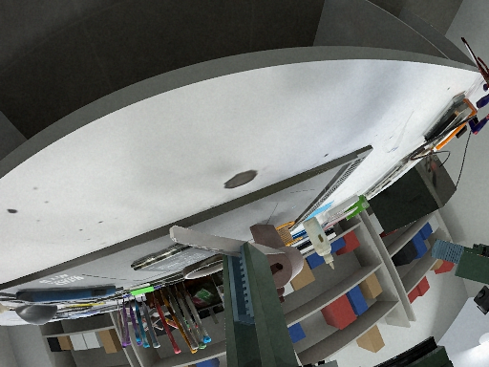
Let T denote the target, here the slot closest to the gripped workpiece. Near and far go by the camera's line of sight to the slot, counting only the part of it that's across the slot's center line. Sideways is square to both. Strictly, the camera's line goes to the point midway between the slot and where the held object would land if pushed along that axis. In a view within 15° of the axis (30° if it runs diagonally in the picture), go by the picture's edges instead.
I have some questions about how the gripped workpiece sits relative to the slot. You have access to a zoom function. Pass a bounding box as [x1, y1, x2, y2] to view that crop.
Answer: [220, 200, 320, 300]
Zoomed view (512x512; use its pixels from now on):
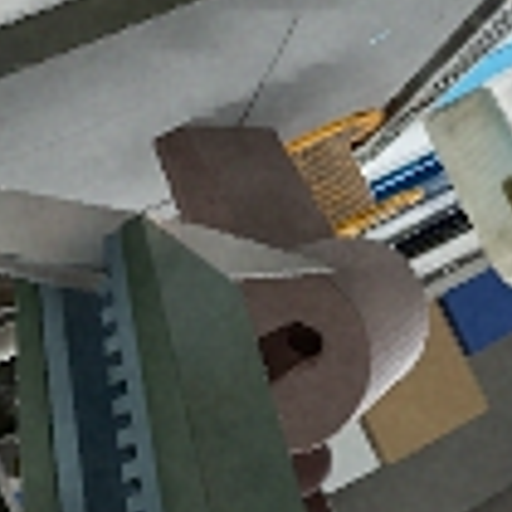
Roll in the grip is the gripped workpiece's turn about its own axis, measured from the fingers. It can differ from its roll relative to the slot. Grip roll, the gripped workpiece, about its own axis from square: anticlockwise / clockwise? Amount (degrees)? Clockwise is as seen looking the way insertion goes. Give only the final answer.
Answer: Clockwise, 5°
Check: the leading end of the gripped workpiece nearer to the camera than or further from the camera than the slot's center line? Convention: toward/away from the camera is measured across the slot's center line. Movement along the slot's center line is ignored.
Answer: Nearer
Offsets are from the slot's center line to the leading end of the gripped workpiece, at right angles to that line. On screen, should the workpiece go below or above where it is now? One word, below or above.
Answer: below
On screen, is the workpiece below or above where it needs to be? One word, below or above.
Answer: above
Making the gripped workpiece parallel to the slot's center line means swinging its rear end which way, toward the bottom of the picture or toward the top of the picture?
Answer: Down
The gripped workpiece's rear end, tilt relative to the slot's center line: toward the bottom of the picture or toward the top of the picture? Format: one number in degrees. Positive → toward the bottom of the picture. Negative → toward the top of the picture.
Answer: -10
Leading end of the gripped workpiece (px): (288, 285)
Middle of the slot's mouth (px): (271, 358)
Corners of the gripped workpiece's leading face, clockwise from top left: (242, 300), (333, 266), (335, 270), (243, 304)
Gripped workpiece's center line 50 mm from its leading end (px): (178, 265)
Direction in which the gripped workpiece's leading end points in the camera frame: [0.45, 0.36, 0.81]
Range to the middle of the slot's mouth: 21.5 cm
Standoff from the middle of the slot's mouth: 4.3 mm
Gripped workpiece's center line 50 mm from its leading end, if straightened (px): (176, 328)
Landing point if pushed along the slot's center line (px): (295, 283)
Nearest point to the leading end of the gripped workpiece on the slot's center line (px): (264, 362)
